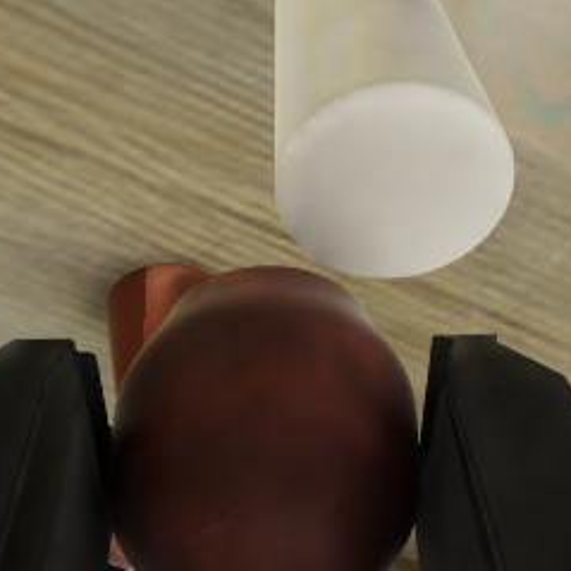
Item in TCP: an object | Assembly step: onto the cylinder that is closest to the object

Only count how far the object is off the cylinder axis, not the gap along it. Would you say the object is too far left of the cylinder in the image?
Yes
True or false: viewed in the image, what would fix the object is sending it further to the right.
True
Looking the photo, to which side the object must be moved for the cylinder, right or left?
Right
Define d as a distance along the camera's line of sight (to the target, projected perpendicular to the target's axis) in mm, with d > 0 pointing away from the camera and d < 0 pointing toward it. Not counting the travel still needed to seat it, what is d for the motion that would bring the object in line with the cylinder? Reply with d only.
-14.1
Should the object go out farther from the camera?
No
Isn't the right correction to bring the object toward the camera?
Yes
